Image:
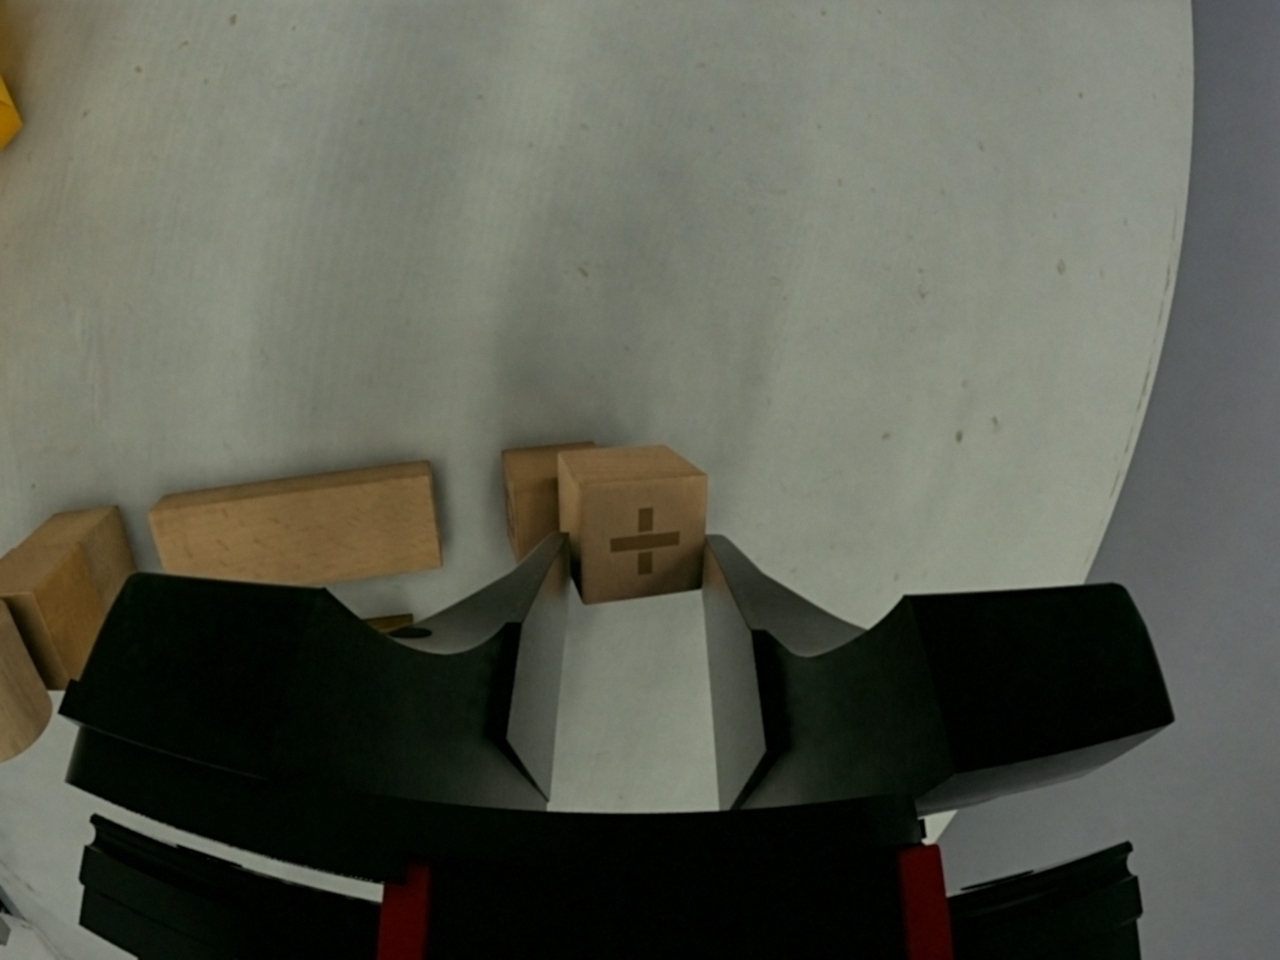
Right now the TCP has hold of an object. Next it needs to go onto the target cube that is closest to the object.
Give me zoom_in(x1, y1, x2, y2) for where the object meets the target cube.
zoom_in(480, 340, 820, 680)
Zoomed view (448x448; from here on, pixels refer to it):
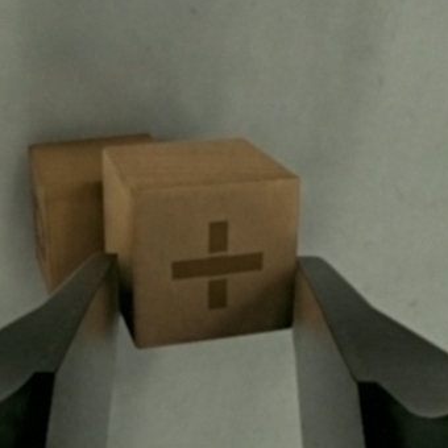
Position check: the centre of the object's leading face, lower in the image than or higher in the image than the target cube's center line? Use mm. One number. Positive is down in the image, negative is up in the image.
-7.8
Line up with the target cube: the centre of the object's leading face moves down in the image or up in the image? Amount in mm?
down, 7.8 mm
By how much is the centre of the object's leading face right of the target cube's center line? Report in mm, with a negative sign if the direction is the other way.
+11.3
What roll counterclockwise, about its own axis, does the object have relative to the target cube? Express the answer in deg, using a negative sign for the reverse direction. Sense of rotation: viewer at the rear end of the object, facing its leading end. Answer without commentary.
-1
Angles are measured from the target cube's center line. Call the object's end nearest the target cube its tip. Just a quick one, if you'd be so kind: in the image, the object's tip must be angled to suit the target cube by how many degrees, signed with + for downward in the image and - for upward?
-4°
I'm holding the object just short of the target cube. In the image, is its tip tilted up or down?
Down
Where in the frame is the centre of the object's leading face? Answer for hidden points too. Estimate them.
(175, 210)
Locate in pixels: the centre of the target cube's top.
(119, 246)
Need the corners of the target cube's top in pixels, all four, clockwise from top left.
(43, 187), (188, 170), (188, 298), (54, 319)
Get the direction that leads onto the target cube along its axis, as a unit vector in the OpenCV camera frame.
[-0.33, -0.34, 0.88]
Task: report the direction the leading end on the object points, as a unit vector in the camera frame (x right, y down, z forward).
[-0.29, -0.29, 0.91]
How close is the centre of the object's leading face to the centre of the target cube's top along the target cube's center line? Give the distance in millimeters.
3.1 mm
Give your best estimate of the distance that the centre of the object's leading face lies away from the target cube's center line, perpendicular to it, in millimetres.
13.8 mm
